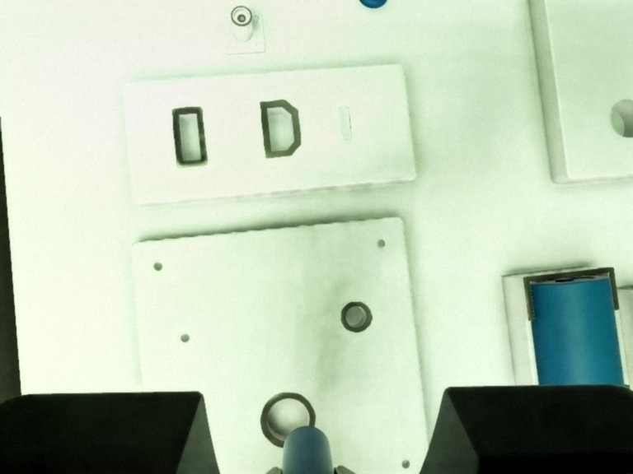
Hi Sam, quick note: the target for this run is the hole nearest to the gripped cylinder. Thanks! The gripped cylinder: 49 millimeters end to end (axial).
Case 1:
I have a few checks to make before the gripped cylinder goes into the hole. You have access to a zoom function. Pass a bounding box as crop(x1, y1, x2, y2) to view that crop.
crop(230, 334, 370, 474)
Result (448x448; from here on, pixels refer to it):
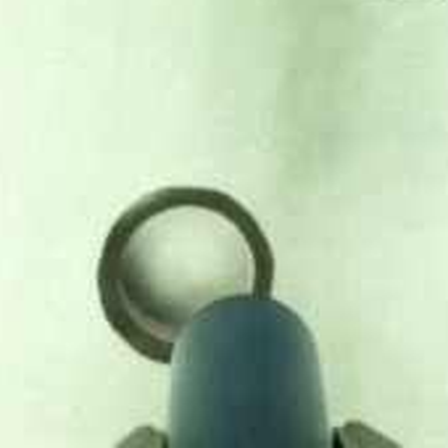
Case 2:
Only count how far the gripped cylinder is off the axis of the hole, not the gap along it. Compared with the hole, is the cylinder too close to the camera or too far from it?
Too far
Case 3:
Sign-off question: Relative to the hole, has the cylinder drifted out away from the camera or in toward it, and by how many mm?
Out away from the camera, 2.5 mm
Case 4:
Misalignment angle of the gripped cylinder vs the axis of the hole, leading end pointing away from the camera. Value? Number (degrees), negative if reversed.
0
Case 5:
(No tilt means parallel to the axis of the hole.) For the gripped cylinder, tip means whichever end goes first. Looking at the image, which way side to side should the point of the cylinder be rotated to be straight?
Left
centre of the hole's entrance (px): (186, 276)
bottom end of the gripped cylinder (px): (245, 367)
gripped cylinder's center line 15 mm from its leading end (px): (247, 424)
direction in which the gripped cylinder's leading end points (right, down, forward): [-0.03, 0.04, 1.00]
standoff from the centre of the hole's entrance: 29.0 mm
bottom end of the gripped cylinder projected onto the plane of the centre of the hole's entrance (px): (225, 287)
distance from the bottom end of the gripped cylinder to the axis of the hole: 5.1 mm
